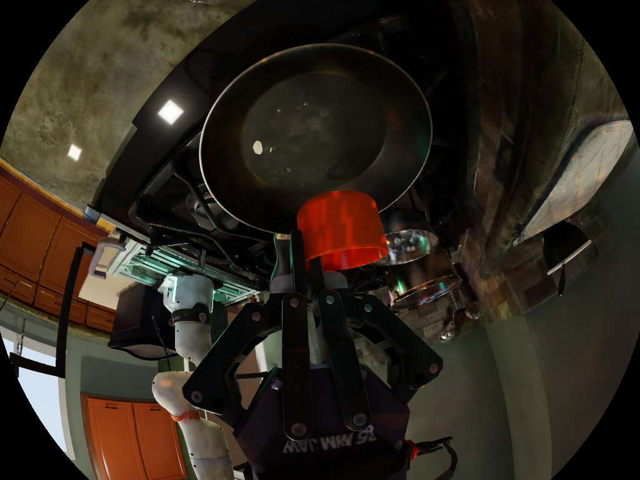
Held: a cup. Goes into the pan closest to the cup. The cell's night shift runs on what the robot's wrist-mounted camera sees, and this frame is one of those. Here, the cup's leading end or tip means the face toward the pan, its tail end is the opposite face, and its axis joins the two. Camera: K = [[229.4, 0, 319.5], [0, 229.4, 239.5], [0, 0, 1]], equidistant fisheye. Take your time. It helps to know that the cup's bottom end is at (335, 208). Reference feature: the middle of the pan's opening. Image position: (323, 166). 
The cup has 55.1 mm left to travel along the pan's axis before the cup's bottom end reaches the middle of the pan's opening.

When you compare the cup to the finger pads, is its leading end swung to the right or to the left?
Left
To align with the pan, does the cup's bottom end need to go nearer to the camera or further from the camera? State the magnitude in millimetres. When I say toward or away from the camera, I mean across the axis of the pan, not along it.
Further, 11.0 mm
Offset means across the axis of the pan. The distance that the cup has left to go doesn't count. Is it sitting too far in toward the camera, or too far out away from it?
Too far in toward the camera
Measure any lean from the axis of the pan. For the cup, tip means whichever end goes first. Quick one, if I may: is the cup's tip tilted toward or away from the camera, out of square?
Toward
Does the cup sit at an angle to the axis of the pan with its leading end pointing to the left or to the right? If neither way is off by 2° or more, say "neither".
Right
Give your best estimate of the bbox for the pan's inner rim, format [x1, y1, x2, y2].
[201, 46, 428, 234]
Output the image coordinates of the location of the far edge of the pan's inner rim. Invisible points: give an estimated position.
(342, 227)
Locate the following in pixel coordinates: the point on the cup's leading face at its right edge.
(372, 201)
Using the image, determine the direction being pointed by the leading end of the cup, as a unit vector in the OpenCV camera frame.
[-0.14, -0.94, 0.32]
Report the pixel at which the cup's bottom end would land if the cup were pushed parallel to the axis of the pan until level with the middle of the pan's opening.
(319, 157)
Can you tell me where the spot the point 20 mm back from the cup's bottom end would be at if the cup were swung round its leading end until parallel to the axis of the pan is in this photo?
(343, 233)
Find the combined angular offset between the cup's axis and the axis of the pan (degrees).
13°
